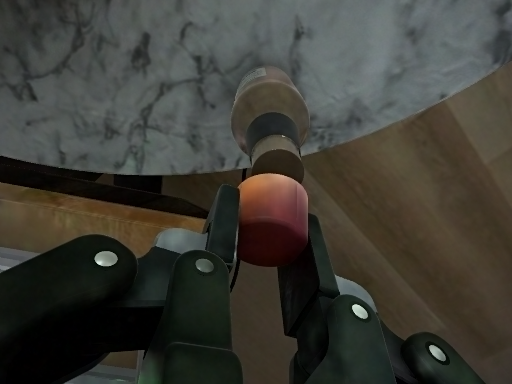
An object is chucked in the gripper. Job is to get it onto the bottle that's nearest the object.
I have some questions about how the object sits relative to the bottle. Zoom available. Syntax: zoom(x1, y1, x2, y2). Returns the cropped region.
zoom(150, 110, 340, 300)
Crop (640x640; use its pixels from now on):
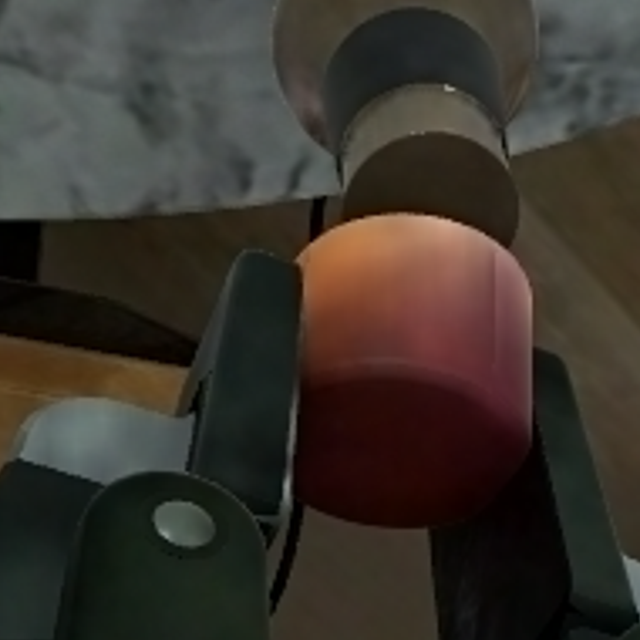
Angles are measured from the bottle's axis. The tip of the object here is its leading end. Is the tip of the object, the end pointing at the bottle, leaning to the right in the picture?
Yes
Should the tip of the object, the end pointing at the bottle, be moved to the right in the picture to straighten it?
No
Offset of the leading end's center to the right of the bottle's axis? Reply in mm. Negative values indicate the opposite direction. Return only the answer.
-3.7
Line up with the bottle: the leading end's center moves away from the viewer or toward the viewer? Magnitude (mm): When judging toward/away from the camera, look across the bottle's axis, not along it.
0.5 mm away
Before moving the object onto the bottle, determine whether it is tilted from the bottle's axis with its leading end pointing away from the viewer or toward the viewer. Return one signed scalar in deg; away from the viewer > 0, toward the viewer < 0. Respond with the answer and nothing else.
-18.7
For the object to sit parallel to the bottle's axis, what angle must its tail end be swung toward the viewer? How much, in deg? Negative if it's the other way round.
+18.7
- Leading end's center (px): (407, 303)
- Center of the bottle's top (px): (430, 216)
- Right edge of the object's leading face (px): (532, 301)
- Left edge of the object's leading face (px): (285, 305)
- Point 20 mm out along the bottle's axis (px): (442, 292)
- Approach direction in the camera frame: [0.00, -0.44, 0.90]
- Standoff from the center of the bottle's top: 22.4 mm
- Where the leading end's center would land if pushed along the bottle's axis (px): (399, 216)
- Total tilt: 20.3 degrees
